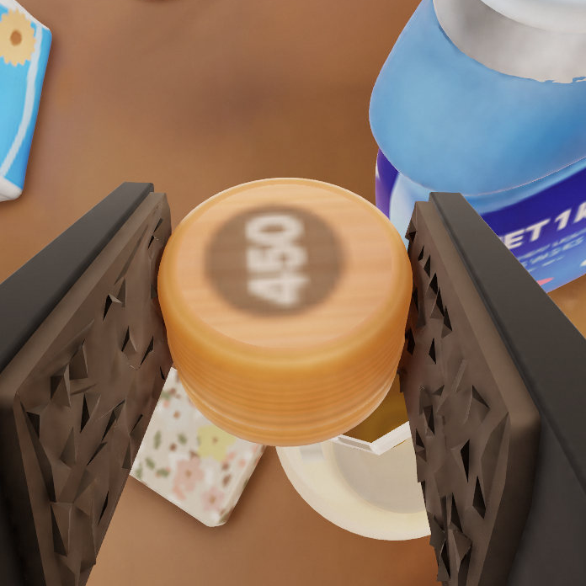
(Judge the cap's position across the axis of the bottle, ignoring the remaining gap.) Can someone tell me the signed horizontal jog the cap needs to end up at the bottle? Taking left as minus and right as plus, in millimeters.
+6.6 mm

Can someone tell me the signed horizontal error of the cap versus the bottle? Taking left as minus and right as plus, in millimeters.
-6.6 mm

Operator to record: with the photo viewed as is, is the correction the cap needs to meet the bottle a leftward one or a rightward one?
Rightward

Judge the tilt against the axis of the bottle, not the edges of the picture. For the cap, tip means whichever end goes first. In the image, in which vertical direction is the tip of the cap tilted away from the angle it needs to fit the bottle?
Down

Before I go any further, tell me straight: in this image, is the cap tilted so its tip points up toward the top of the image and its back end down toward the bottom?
No

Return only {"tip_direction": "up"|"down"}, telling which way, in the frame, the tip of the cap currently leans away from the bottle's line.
{"tip_direction": "down"}

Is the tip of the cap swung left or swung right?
It's swung left.

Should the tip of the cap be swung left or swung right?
It should be swung right.

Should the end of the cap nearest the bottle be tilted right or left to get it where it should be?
right
